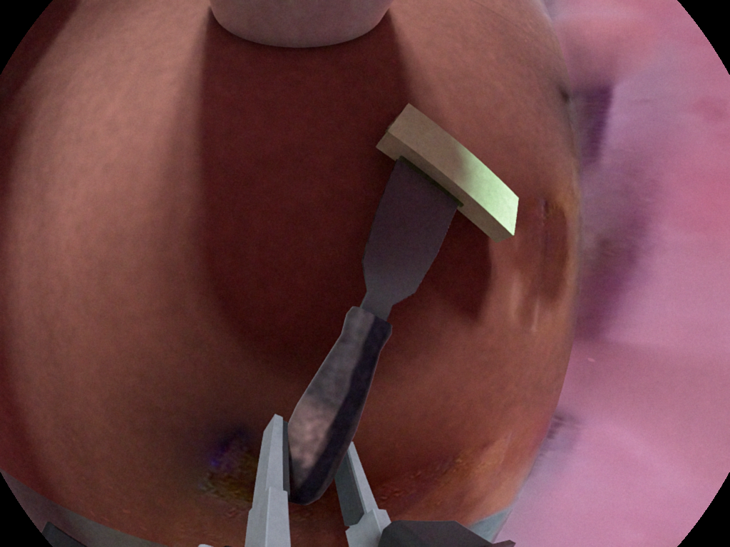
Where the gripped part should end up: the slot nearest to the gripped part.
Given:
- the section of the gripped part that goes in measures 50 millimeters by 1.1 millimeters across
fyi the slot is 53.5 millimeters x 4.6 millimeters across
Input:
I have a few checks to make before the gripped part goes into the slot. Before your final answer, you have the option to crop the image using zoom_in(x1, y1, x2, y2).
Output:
zoom_in(150, 70, 570, 490)
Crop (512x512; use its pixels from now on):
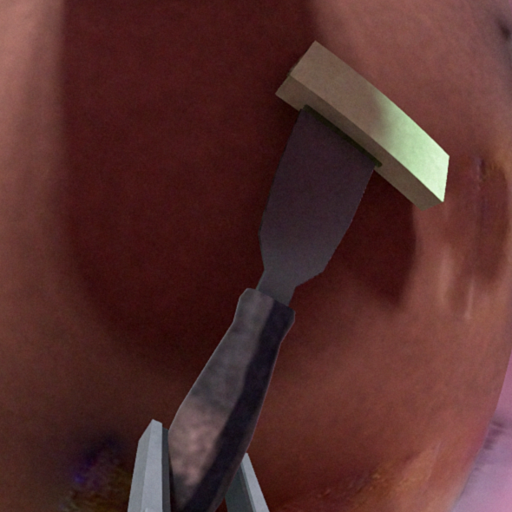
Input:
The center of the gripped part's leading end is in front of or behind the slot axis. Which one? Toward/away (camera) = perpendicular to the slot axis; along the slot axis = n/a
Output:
In front
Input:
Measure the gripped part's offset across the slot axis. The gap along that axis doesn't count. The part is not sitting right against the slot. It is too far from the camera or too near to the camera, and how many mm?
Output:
Too near to the camera, by 2.9 mm.
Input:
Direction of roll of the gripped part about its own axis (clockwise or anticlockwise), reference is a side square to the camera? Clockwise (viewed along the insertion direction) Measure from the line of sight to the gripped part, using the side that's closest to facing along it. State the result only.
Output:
Clockwise
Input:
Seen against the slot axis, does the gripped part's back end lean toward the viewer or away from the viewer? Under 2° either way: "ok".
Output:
Away
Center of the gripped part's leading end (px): (339, 137)
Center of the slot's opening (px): (344, 136)
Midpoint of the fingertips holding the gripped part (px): (194, 450)
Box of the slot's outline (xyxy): [301, 103, 383, 168]
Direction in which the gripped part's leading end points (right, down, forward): [0.40, -0.86, 0.33]
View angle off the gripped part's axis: 49°
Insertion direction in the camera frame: [0.41, -0.81, 0.41]
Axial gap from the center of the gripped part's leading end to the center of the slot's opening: 4.8 mm
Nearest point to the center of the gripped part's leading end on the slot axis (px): (341, 142)
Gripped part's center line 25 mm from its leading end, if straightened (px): (325, 170)
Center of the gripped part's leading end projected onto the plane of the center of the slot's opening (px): (342, 131)
